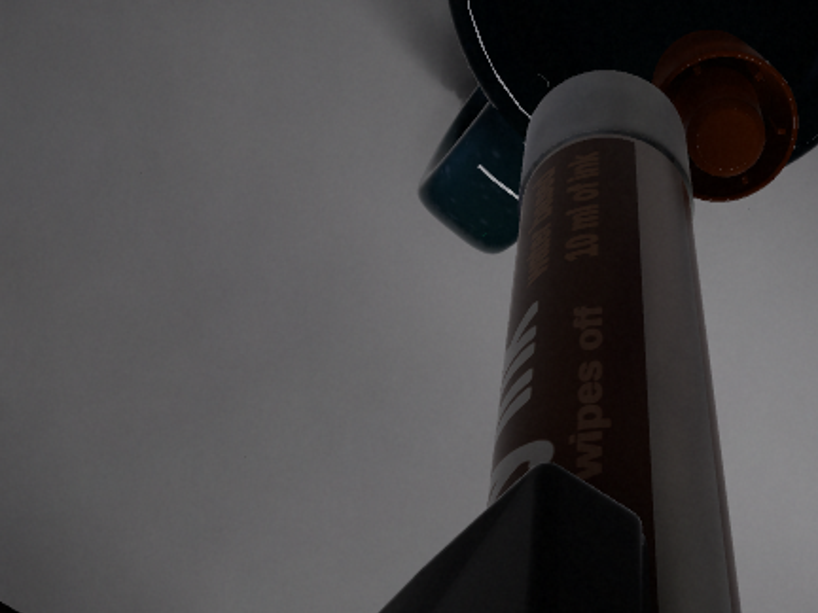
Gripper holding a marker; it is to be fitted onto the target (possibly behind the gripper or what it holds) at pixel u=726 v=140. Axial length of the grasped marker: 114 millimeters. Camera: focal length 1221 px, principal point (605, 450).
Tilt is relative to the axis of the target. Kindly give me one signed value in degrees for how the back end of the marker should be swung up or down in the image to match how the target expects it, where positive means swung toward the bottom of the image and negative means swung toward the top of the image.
-9.3°
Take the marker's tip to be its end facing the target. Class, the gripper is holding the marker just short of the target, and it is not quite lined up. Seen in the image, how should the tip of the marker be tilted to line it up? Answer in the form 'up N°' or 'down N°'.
down 9.3°
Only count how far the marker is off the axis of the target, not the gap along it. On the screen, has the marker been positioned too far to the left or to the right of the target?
It has been positioned too far to the left.
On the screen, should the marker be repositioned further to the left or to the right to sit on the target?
It should be repositioned further to the right.
